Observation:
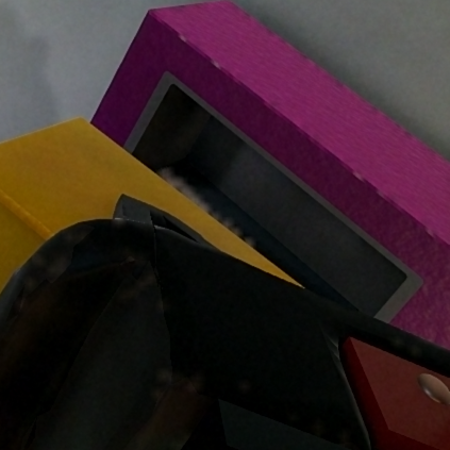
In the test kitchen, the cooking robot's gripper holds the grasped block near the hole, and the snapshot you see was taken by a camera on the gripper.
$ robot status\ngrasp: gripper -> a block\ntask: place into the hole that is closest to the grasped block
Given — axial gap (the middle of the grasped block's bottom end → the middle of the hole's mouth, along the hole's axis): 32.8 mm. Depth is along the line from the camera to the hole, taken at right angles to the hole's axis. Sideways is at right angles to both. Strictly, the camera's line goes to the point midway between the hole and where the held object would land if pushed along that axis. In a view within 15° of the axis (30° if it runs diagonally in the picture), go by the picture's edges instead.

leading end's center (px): (167, 275)
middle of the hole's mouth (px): (243, 227)
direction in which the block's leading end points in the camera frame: [0.46, -0.15, 0.88]
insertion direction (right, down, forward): [0.59, -0.16, 0.79]
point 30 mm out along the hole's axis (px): (171, 271)
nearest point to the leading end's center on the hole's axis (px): (163, 275)
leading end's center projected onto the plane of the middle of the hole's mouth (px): (247, 226)
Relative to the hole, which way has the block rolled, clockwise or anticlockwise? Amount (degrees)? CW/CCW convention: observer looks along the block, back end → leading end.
1 deg anticlockwise
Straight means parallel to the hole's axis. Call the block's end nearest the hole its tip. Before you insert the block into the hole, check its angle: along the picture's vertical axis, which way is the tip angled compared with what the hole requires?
Up
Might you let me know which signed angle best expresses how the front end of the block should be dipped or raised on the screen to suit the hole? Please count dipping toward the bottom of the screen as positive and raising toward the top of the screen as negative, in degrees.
+4°
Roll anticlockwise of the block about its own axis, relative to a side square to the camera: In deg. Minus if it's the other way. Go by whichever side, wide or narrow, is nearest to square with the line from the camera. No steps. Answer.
14
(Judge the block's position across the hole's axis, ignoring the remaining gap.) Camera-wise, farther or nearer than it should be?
Nearer
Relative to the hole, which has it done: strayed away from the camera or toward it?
toward
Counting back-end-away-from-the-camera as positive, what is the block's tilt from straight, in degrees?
-8 degrees
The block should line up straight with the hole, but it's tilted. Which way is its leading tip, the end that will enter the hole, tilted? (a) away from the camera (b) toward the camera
a
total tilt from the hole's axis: 9 deg
